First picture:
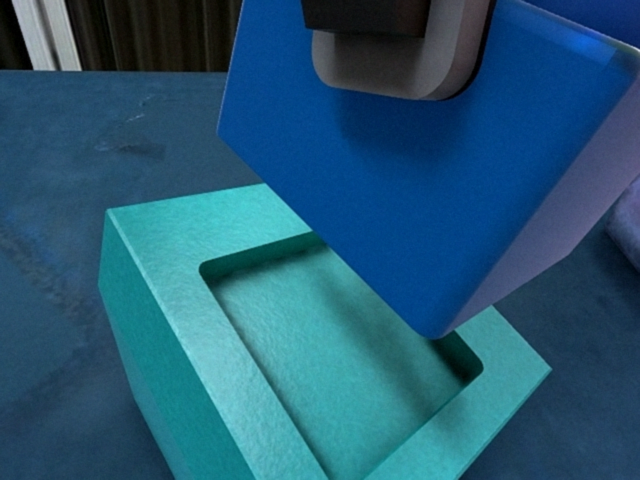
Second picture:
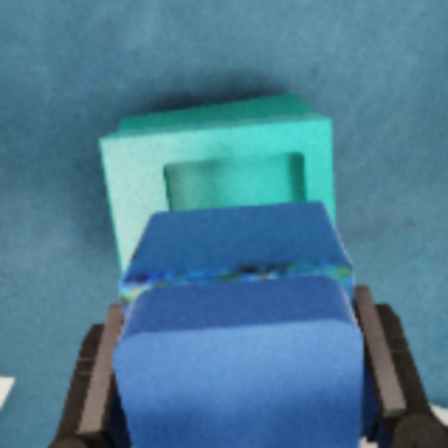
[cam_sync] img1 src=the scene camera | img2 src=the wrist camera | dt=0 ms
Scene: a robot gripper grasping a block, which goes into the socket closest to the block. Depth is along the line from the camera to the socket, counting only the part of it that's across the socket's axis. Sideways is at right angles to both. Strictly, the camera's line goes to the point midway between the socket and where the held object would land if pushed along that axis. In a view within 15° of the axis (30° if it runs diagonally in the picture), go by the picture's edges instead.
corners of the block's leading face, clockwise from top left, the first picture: (210, 129), (389, 125), (572, 252), (428, 347)
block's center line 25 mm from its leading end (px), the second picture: (243, 324)
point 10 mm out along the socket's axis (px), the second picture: (240, 231)
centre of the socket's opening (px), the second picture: (239, 224)
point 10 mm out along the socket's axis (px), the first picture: (367, 299)
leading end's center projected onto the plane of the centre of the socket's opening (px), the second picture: (241, 242)
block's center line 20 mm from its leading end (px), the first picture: (443, 115)
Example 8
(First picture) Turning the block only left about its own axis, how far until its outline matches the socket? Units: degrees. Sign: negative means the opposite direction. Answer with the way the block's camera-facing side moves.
-1
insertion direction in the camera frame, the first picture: [-0.39, 0.66, 0.64]
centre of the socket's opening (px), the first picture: (351, 319)
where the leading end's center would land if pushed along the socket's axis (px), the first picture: (331, 294)
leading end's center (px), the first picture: (401, 194)
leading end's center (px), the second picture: (243, 280)
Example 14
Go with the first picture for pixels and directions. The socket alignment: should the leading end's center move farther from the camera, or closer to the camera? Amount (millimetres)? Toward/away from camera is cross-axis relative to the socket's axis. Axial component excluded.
3.2 mm closer
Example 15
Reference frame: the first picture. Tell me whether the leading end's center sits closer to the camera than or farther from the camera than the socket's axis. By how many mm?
3.2 mm farther
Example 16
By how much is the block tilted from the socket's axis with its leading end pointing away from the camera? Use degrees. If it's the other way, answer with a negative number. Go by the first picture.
-4
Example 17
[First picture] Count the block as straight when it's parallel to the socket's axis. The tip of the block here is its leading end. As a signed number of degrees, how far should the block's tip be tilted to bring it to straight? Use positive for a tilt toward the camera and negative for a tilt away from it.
-4°
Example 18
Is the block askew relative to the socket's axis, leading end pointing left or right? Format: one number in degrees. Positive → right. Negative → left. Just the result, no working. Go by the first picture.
7
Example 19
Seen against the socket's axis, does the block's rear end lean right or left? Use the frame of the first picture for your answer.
left
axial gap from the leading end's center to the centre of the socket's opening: 40.0 mm
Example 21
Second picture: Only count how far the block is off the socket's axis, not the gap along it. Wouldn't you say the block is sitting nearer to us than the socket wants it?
No
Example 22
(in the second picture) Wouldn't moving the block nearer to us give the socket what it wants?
Yes
